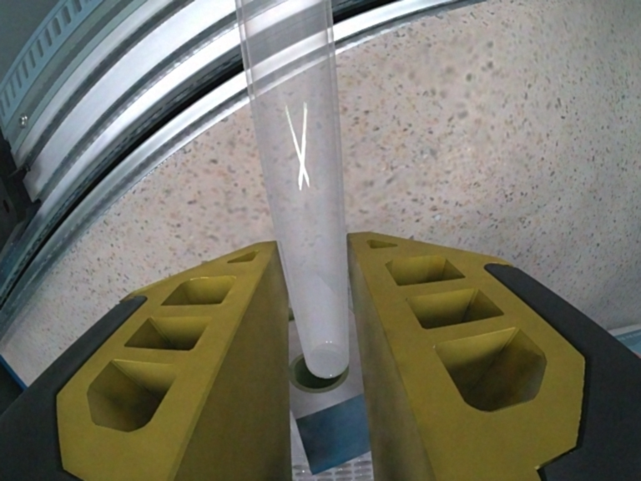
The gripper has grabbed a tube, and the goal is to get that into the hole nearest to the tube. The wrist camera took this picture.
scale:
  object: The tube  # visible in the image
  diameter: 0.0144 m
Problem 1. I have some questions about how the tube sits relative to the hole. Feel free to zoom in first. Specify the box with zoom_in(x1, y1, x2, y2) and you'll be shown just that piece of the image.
zoom_in(190, 180, 440, 430)
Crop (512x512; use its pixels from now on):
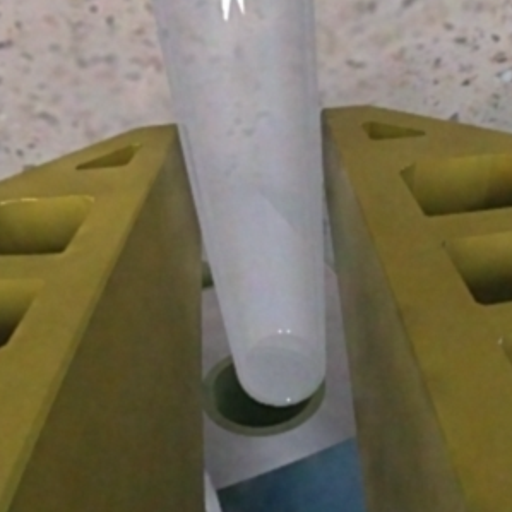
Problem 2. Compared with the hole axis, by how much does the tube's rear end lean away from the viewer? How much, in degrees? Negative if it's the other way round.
-15
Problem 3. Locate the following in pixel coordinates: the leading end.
[281, 367]
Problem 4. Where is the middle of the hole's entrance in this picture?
[262, 388]
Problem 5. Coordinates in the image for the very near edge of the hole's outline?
[266, 427]
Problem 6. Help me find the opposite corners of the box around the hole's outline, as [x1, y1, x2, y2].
[211, 353, 314, 427]
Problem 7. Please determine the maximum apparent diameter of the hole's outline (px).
103 px
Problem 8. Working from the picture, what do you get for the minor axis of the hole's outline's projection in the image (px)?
73 px
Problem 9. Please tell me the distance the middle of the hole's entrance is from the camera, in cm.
10.4 cm
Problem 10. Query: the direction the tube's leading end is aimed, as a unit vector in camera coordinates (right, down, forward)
[0.08, 0.79, 0.61]
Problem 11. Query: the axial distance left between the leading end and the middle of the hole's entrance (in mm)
5.0 mm
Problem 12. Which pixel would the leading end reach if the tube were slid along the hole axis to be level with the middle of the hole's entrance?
[283, 387]
